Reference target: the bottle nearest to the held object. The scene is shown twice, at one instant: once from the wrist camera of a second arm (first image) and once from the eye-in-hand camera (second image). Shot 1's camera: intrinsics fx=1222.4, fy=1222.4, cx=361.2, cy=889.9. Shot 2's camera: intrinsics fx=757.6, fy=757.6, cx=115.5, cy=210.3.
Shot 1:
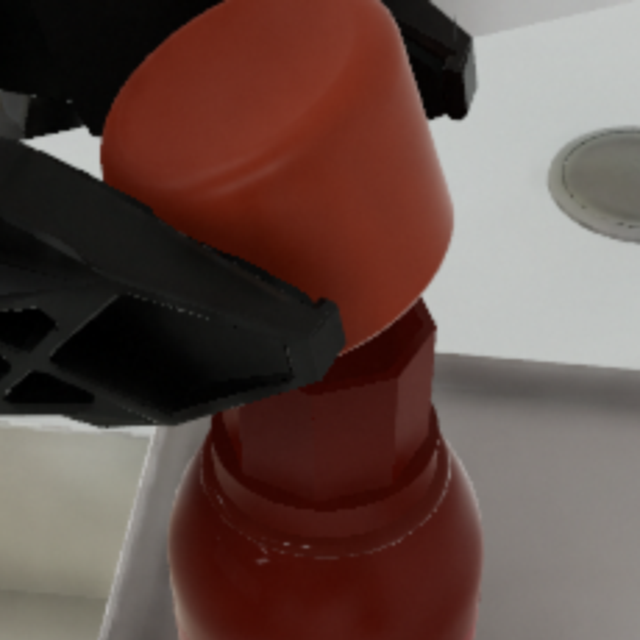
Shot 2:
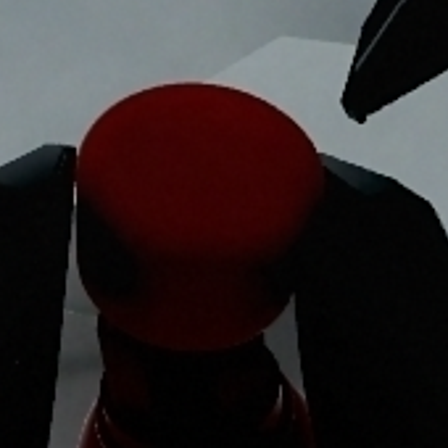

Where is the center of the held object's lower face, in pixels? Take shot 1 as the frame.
(316, 264)
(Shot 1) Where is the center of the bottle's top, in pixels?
(325, 319)
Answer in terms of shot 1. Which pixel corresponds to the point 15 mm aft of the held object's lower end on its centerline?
(257, 130)
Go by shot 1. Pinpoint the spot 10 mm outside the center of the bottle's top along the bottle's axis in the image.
(324, 234)
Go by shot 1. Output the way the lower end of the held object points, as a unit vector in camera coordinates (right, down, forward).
[0.34, 0.41, 0.85]
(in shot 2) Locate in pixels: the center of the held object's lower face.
(185, 257)
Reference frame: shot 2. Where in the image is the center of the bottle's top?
(179, 301)
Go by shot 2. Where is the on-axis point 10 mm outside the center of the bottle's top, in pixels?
(171, 244)
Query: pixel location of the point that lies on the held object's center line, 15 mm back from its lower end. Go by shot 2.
(197, 184)
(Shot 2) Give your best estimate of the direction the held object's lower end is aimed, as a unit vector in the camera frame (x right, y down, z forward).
[-0.03, 0.65, 0.76]
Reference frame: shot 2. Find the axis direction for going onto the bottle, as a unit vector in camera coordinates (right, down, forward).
[0.15, 0.85, 0.51]
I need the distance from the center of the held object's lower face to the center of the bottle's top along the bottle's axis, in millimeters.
7.7
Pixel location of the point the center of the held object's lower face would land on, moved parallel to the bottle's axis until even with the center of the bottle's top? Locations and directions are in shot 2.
(191, 300)
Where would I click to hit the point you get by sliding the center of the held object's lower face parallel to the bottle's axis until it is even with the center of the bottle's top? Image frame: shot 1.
(317, 328)
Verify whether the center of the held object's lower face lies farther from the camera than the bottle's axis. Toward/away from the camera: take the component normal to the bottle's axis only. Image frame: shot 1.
No
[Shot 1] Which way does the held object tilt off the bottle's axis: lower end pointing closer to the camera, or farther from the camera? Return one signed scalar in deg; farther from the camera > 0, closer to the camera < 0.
1
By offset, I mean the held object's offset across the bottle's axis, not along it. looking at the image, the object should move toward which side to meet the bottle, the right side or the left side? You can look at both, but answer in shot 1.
the right side
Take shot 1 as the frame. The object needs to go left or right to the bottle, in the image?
Right
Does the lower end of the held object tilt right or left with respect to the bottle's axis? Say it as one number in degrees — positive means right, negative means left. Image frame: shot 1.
21
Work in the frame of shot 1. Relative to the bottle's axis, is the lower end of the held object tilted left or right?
Right
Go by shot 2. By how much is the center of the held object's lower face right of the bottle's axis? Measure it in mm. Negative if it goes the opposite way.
1.8
